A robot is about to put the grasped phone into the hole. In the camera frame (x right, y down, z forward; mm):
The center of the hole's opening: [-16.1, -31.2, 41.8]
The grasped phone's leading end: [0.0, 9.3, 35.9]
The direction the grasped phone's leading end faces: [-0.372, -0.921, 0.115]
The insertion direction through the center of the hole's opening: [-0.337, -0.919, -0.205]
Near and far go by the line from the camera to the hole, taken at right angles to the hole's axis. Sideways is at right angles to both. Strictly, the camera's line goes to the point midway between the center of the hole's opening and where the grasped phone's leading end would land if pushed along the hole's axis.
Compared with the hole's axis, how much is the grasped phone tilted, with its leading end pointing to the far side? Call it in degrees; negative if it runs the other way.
19

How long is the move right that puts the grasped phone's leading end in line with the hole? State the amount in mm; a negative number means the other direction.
0.2

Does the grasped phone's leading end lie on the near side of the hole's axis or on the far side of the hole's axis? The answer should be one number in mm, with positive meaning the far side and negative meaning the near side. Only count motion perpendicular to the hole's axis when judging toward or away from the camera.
-14.8
